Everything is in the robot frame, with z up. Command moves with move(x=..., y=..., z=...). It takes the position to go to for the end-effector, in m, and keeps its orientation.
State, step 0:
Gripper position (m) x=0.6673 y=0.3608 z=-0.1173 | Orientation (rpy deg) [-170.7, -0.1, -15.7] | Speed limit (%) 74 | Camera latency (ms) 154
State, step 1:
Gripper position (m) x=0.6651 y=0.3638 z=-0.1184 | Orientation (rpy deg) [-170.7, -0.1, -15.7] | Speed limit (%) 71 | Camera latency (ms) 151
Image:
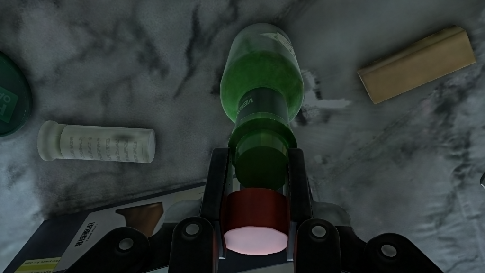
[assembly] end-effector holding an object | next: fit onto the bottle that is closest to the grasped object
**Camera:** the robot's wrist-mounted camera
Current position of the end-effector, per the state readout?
x=0.6651 y=0.3638 z=-0.1184
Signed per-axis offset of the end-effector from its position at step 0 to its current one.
x=-0.0022 y=0.0030 z=-0.0011
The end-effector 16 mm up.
move(x=0.6651, y=0.3638, z=-0.1024)
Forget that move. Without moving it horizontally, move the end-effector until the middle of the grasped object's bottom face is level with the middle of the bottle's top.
move(x=0.6651, y=0.3638, z=-0.1250)
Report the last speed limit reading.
71%
